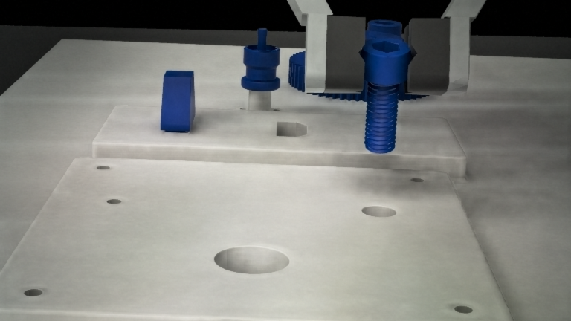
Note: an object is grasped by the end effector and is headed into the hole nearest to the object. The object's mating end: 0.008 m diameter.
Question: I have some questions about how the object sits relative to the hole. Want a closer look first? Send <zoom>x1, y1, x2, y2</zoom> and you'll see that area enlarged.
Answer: <zoom>270, 0, 500, 230</zoom>
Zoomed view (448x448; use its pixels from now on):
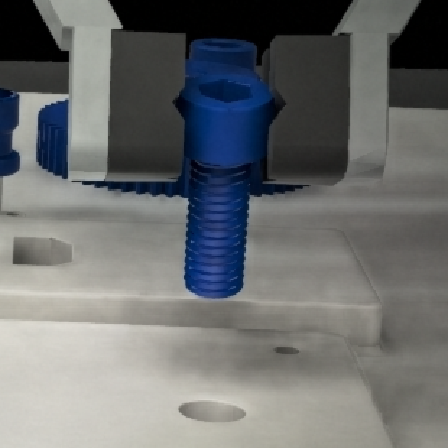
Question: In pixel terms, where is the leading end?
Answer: (213, 284)
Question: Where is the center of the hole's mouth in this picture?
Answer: (212, 410)
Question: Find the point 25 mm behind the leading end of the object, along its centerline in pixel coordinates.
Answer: (224, 113)
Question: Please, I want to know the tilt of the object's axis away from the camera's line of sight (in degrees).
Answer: 63°
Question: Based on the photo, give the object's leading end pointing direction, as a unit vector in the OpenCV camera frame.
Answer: [-0.02, 0.88, 0.47]
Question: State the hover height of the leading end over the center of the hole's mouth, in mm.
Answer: 16.3 mm
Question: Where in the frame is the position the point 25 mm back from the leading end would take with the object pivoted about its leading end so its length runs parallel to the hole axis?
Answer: (225, 102)
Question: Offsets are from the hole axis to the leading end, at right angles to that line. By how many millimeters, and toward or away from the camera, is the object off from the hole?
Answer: 4.7 mm away from the camera.
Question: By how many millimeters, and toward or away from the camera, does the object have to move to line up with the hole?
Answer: 4.7 mm toward the camera.
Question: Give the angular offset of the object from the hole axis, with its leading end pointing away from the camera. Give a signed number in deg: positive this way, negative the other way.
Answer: +11
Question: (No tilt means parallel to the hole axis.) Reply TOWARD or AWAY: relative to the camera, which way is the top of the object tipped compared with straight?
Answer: TOWARD
